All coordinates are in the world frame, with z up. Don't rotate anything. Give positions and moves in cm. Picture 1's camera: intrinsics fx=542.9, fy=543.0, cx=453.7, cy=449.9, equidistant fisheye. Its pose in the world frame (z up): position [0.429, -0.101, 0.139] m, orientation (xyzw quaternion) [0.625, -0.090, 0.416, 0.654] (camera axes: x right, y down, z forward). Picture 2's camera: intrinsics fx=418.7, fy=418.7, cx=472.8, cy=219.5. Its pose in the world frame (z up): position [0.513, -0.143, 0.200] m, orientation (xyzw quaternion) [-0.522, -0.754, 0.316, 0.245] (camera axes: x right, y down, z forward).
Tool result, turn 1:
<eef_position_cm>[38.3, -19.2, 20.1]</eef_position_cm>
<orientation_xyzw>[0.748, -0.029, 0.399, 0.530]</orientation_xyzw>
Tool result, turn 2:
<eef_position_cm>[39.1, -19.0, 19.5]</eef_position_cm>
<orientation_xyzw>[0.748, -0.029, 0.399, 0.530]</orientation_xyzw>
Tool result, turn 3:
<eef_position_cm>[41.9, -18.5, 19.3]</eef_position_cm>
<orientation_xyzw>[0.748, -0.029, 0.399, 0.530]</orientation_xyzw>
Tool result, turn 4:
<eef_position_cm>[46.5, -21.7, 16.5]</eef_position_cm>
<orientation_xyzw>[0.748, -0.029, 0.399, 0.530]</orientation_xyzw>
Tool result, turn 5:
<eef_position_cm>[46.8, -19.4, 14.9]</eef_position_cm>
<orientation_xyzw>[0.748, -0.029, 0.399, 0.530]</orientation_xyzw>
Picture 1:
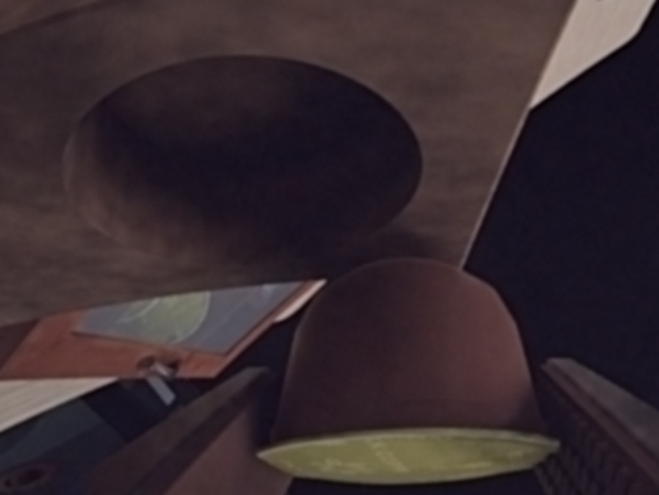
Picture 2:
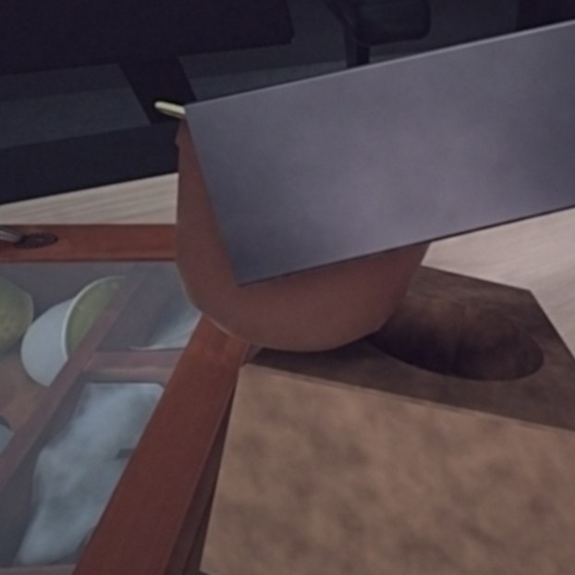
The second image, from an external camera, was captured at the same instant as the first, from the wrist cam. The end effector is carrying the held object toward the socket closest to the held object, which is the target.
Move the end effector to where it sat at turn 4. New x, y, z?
[46.5, -21.7, 16.5]
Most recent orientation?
[0.748, -0.029, 0.399, 0.530]
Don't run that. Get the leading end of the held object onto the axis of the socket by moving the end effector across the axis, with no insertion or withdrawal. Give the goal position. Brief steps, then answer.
Now at [46.8, -19.4, 14.9]
Move by [-2.6, 2.4, -2.0]
x: 46.8 - 2.6 = 44.2
y: -19.4 + 2.4 = -17.0
z: 14.9 - 2.0 = 12.9
Answer: [44.2, -17.0, 12.9]
